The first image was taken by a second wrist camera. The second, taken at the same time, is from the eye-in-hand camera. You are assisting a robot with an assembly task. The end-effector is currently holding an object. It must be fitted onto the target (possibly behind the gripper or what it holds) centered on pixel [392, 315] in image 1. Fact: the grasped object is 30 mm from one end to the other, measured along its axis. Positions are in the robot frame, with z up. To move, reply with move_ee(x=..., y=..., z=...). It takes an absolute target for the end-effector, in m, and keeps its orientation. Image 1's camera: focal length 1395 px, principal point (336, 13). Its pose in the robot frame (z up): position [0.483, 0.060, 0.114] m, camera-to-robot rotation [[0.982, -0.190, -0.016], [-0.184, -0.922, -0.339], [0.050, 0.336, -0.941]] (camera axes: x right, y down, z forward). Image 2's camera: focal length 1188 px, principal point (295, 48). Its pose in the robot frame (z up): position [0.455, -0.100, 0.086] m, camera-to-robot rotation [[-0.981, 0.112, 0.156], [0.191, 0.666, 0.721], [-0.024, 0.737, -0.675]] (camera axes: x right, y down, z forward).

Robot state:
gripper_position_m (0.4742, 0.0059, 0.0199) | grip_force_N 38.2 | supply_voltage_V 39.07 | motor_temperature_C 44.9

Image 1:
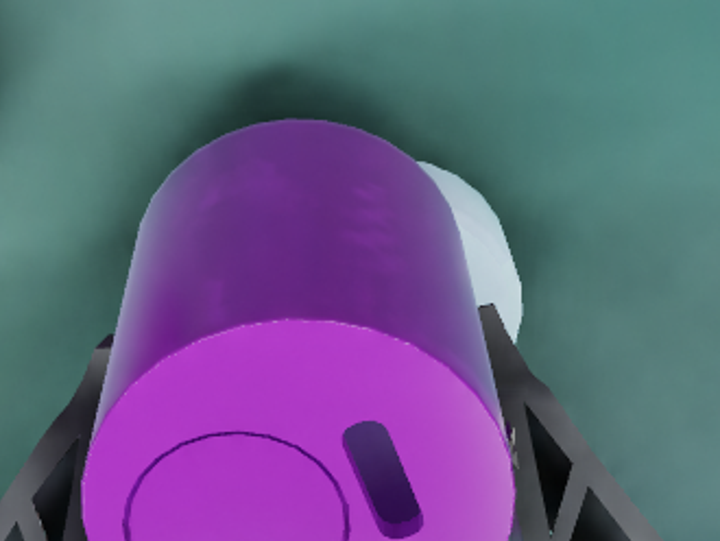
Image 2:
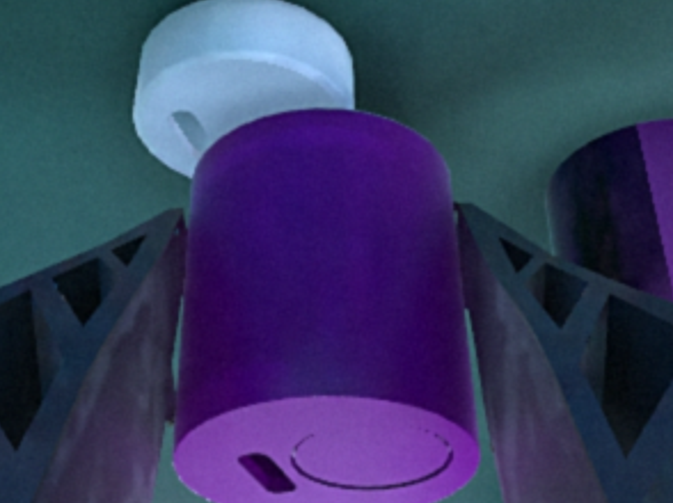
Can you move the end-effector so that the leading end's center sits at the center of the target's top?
move_ee(x=0.4809, y=-0.0021, z=0.0169)
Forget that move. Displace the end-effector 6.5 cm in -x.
move_ee(x=0.4092, y=0.0059, z=0.0199)
